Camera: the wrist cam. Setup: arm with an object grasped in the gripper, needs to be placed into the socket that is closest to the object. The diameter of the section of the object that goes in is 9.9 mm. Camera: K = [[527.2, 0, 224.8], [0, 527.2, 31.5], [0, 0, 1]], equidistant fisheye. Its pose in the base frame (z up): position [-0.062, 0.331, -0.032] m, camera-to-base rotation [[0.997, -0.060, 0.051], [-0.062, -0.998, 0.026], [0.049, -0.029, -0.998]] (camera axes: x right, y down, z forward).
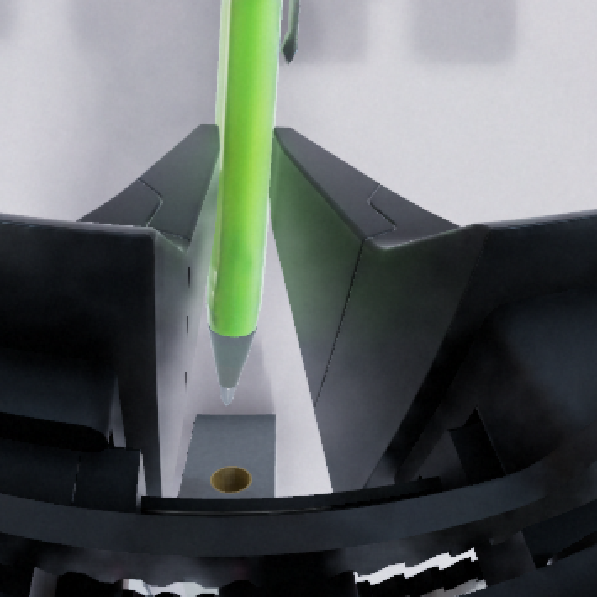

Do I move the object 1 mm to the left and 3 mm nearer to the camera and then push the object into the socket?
Not yet. That move goes the wrong way. Swing the object's rear end 6° to the left and 2° further from the camera, pivoting on its leading end. Shift the object 1 mm to the left and 3 mm further from the camera. Then slide it straight in.

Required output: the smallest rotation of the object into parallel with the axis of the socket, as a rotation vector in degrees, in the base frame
[-2, 0, 6]

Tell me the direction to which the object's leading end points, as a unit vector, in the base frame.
[-0.11, -0.99, -0.04]

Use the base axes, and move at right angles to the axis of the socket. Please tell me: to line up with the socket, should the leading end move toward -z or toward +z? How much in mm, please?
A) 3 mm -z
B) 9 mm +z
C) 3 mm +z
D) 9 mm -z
A

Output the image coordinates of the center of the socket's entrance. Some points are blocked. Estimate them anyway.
[230, 479]

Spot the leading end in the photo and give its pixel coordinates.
[226, 406]

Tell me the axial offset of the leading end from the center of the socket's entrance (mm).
32

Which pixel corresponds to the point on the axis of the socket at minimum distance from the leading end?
[223, 400]

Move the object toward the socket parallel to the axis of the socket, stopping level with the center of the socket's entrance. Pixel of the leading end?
[233, 485]

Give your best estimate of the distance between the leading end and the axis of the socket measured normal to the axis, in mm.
3
